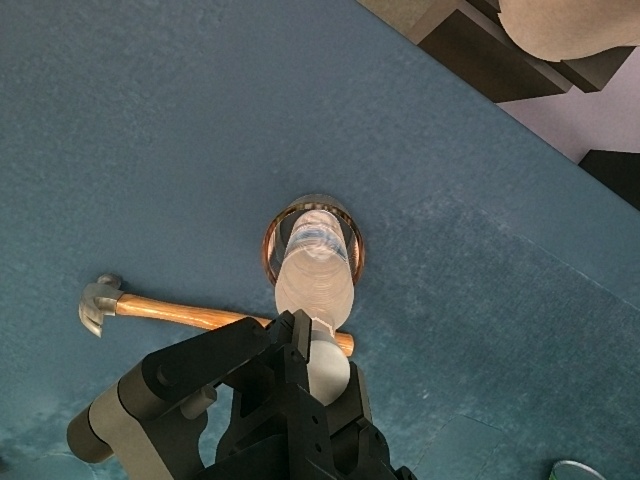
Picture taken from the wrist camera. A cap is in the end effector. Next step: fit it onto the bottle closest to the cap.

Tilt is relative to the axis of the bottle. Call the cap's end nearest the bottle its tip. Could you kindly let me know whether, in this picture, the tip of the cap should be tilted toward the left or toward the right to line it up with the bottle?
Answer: The tip should be tilted toward the right.
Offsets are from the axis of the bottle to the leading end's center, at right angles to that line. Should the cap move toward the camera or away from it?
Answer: away
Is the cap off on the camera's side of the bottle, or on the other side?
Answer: the camera's side
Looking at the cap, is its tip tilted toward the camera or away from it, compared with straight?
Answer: away
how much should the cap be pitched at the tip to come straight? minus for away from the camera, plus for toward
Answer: +8°
